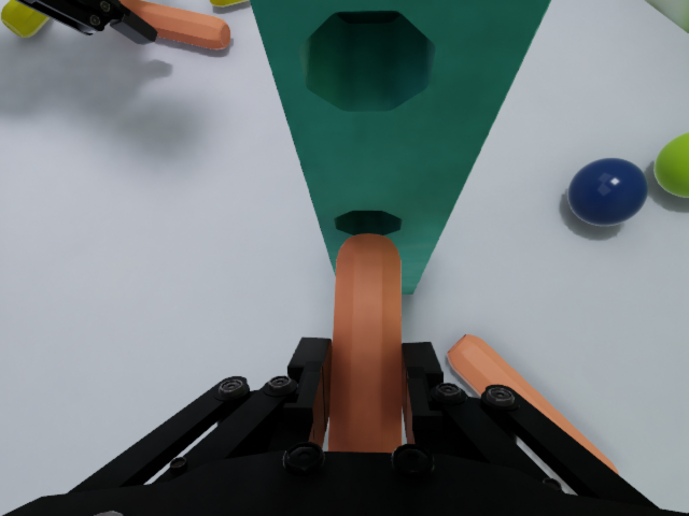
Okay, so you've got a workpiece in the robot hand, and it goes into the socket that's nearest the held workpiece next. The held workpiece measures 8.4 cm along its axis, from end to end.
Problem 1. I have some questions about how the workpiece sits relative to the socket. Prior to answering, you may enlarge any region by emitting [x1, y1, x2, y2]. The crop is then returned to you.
[210, 160, 560, 510]
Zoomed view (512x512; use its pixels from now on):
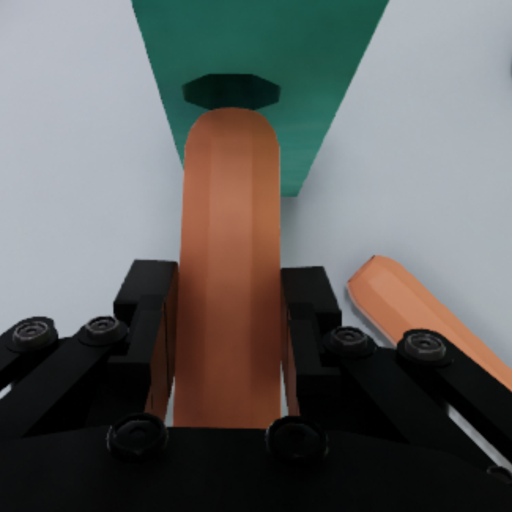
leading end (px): (232, 118)
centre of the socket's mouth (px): (231, 94)
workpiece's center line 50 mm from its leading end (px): (227, 378)
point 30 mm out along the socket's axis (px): (227, 240)
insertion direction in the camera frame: [0.04, -0.95, 0.31]
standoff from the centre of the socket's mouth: 4.4 mm
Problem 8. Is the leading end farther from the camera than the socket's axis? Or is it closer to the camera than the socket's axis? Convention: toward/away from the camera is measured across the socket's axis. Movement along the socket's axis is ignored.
farther
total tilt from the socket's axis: 0°
